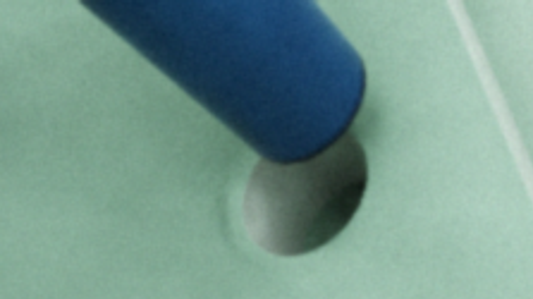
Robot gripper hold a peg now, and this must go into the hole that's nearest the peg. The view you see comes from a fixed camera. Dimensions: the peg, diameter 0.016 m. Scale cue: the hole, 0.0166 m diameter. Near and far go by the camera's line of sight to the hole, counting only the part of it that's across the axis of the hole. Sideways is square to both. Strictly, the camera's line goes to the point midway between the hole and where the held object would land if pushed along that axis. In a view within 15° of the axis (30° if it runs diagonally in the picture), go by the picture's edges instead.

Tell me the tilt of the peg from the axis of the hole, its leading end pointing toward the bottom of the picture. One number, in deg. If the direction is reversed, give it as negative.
-1

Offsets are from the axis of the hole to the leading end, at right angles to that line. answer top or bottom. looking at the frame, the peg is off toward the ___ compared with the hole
top

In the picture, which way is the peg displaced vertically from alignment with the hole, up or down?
Up
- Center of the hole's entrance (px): (302, 188)
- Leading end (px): (306, 101)
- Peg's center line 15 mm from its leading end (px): (223, 18)
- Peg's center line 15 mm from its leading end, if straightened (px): (225, 18)
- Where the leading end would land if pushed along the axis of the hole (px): (332, 128)
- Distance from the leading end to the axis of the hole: 7.9 mm
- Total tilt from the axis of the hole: 1°
